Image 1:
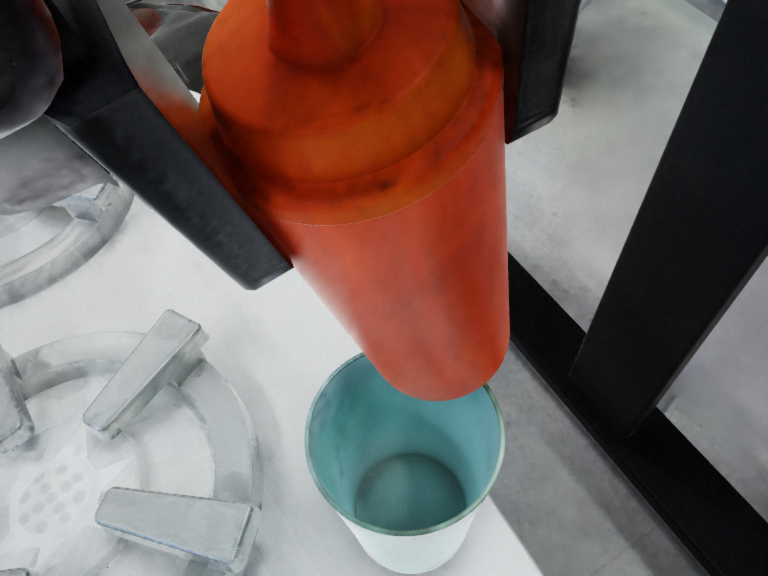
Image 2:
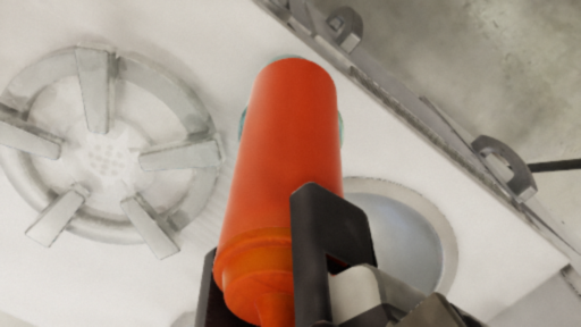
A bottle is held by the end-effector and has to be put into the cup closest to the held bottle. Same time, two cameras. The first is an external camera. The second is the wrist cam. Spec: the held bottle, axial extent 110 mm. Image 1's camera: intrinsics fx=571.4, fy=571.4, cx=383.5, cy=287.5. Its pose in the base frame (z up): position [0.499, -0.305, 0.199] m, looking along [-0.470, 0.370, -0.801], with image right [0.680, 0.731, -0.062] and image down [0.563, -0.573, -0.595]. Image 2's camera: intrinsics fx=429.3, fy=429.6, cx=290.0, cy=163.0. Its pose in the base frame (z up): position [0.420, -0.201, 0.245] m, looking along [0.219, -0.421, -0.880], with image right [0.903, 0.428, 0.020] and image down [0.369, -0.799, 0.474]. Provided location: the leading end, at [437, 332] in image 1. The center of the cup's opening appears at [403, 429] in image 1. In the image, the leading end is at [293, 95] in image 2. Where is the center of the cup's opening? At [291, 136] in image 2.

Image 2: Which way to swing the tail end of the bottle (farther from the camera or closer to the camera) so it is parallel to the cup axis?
Closer
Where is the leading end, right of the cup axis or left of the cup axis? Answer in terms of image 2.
Right
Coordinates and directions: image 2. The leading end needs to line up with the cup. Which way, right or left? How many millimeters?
Left, 2 mm
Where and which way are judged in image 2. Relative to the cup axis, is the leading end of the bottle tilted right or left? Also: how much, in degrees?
Right, 4.6°
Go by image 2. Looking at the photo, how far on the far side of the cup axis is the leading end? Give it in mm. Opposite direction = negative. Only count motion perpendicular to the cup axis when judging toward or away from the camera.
-22
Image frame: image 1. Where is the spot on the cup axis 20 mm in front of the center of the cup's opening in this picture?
[400, 390]
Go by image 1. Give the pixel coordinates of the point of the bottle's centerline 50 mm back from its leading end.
[399, 229]
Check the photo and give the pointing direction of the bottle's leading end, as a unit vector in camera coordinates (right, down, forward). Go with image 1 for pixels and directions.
[0.21, 0.41, 0.89]
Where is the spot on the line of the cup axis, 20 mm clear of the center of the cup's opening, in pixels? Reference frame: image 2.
[292, 156]
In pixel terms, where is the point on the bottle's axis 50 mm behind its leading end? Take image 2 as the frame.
[287, 183]
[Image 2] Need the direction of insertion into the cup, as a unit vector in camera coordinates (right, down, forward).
[-0.02, -0.47, 0.88]
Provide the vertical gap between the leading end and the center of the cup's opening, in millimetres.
9 mm
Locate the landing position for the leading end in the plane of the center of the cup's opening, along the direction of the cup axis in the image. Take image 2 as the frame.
[293, 87]
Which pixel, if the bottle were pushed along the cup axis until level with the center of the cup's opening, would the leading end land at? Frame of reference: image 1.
[437, 352]
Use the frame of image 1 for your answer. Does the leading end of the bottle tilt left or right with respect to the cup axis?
Right
